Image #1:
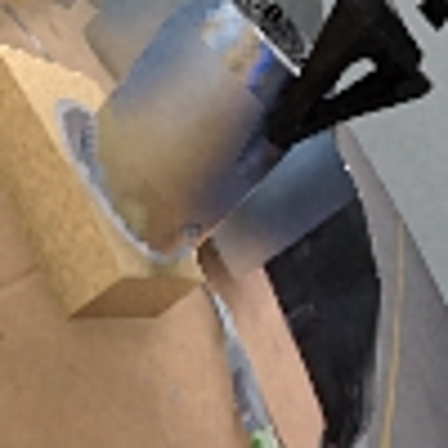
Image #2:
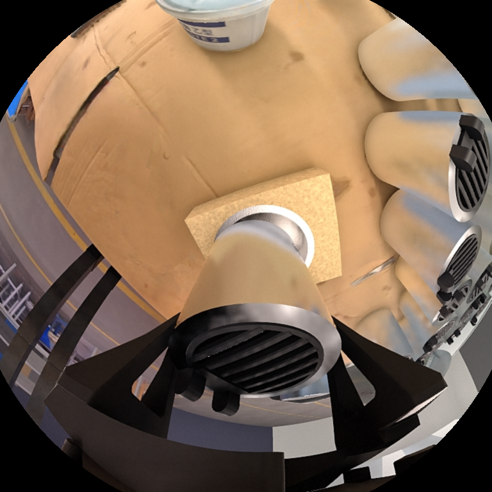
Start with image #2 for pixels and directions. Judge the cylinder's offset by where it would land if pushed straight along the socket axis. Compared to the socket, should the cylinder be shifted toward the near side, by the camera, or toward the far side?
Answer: Toward the near side, 4.6 mm.
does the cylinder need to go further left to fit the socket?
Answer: no
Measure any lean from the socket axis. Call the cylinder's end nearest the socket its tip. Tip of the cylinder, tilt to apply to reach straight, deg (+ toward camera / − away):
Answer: 9°
